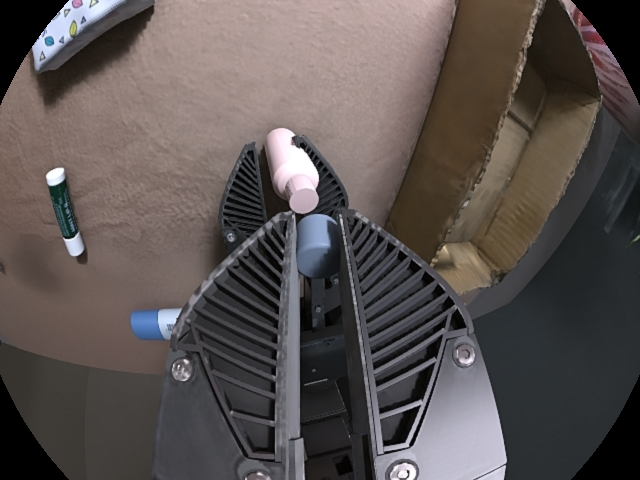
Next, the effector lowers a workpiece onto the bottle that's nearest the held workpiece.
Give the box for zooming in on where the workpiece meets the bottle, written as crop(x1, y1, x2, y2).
crop(260, 150, 380, 270)
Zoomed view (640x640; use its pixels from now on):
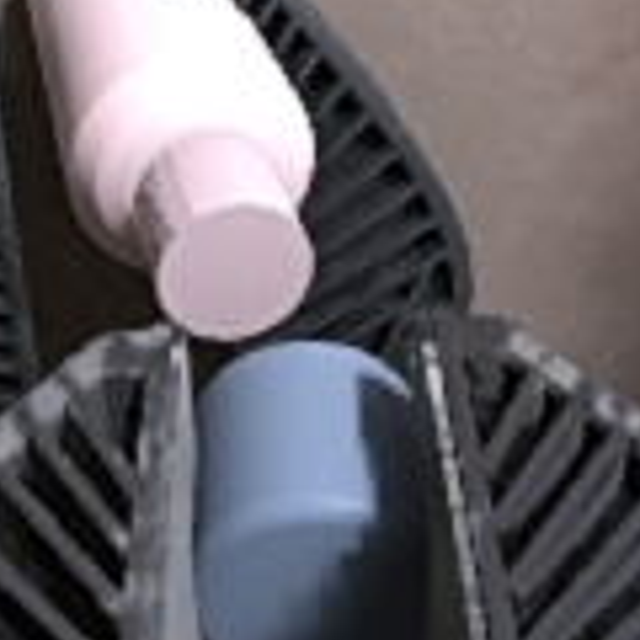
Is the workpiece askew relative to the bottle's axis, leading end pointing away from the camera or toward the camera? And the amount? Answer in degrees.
5° away
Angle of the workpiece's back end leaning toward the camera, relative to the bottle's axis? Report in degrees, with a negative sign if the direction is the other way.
5
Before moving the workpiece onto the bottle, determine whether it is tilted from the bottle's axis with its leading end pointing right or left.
right
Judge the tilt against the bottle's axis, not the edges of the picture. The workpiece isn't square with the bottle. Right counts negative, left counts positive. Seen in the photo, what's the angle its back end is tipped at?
12°
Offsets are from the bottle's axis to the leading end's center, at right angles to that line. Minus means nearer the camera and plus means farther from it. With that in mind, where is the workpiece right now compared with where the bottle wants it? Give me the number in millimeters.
+2 mm
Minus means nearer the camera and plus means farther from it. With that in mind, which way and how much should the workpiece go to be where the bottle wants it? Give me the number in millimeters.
-2 mm
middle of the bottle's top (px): (236, 274)
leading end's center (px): (305, 432)
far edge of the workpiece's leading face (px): (336, 517)
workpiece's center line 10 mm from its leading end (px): (311, 542)
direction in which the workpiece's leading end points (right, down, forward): [-0.04, -0.66, 0.75]
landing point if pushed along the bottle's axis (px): (248, 292)
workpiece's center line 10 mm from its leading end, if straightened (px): (349, 542)
